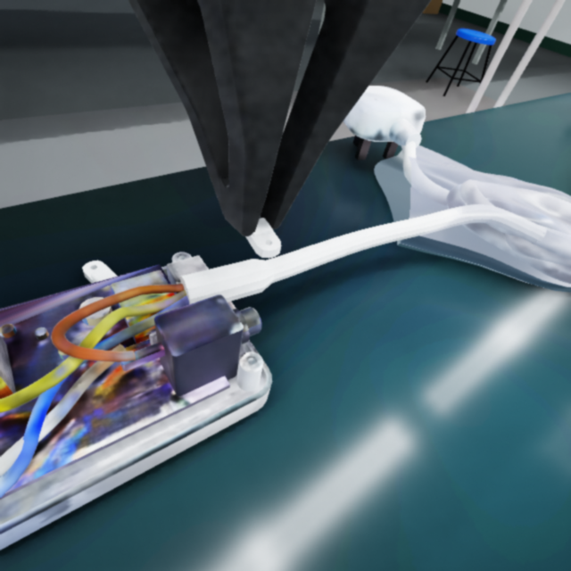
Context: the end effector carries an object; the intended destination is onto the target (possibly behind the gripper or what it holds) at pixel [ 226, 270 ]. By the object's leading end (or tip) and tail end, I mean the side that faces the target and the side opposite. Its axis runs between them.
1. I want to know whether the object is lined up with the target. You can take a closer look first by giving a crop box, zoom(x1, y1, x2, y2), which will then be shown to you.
zoom(140, 140, 370, 370)
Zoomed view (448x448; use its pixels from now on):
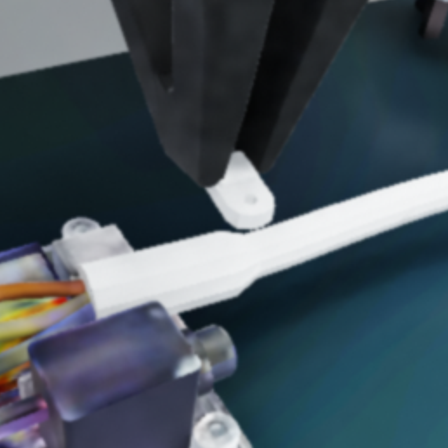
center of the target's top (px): (168, 254)
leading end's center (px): (228, 185)
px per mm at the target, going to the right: 6.2
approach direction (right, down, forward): [-0.16, 0.69, 0.71]
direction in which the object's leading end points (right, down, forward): [-0.17, 0.68, 0.72]
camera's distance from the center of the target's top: 11.9 cm
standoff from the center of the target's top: 10.2 mm
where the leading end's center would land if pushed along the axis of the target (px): (222, 232)
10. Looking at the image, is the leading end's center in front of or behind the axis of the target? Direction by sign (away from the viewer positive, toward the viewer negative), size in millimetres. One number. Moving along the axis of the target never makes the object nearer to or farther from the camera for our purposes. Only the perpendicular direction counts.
+6.9
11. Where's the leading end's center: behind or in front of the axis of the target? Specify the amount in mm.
behind, 6.9 mm
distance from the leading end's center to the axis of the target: 11.0 mm
